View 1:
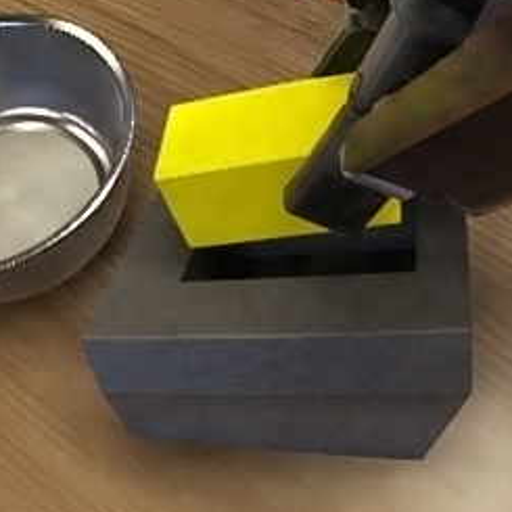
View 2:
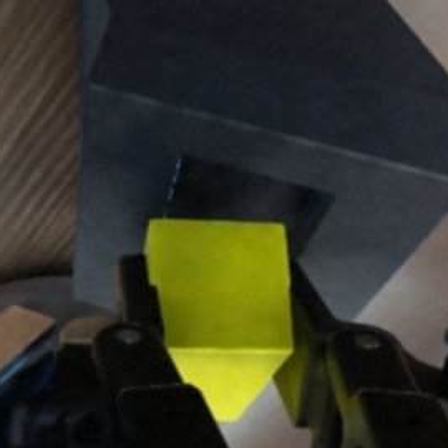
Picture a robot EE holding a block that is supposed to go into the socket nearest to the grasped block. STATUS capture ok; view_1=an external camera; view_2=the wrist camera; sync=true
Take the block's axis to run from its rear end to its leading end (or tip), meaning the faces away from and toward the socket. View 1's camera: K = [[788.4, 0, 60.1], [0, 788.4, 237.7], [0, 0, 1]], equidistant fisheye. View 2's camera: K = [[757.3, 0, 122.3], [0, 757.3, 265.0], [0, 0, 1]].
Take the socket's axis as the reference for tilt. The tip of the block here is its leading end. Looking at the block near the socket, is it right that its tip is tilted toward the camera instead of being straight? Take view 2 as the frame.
Yes
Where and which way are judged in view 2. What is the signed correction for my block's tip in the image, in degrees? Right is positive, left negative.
14°
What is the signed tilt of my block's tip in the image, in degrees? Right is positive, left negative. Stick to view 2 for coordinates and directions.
-14°
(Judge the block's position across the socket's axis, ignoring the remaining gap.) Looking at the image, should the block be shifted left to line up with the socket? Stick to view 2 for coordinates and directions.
No
